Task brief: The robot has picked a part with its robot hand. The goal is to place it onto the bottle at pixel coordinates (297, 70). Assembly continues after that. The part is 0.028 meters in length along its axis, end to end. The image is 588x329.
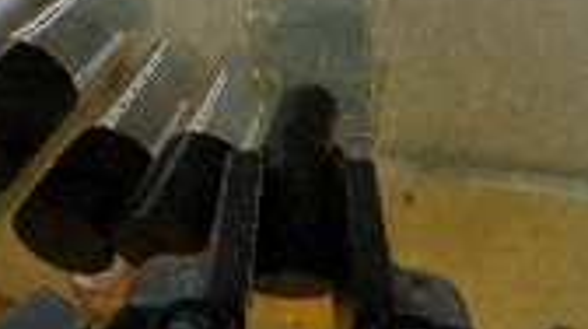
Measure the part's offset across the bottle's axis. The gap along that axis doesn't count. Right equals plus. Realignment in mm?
-8 mm
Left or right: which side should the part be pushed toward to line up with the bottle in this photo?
left
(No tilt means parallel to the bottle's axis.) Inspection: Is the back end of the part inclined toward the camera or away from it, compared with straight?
The back end is inclined 14° away from the camera.
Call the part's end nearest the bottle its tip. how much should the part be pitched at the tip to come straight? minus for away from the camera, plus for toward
-14°
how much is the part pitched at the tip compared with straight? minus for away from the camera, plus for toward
+14°
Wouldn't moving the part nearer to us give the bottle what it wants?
Yes
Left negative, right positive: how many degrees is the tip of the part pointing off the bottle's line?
-13°
